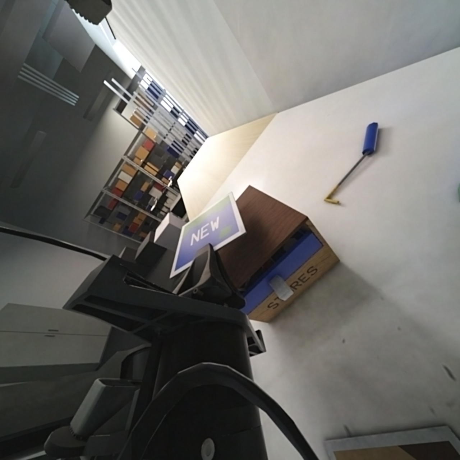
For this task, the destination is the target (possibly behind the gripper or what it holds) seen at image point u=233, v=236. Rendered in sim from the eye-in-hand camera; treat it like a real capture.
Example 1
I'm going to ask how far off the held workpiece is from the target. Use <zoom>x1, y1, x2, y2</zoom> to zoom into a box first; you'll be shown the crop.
<zoom>140, 150, 360, 370</zoom>
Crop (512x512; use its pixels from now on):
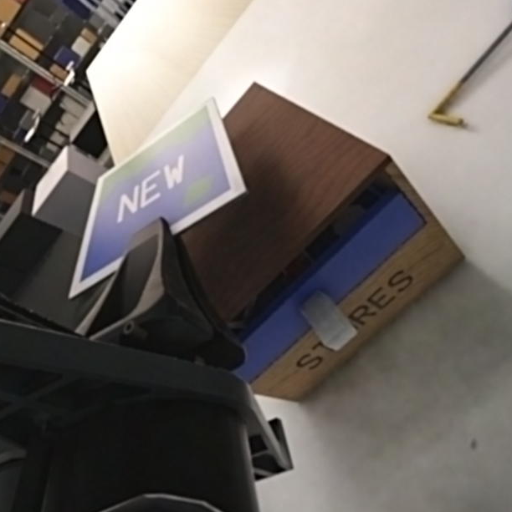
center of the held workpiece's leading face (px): (154, 185)
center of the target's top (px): (218, 200)
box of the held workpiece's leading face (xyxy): [72, 99, 249, 301]
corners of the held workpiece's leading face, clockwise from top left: (101, 180), (215, 99), (249, 194), (72, 301)
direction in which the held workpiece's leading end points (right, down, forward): [0.57, 0.62, 0.55]
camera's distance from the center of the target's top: 23.2 cm
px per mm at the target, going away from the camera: 0.8

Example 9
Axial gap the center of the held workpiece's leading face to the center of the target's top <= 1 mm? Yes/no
no
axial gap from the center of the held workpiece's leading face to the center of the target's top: 44.7 mm
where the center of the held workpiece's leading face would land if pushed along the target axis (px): (202, 214)

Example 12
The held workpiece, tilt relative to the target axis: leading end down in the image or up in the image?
down

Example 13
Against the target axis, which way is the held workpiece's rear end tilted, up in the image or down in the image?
up

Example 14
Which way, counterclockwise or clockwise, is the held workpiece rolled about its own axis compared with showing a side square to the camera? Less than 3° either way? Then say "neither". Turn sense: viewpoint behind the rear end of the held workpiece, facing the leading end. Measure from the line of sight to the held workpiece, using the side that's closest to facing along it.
clockwise

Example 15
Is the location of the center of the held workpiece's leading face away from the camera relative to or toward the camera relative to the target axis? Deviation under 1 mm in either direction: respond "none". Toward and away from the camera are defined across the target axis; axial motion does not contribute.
away

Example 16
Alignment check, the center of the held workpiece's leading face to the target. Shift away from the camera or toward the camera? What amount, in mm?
7.0 mm toward

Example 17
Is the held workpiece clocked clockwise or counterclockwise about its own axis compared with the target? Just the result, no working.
clockwise
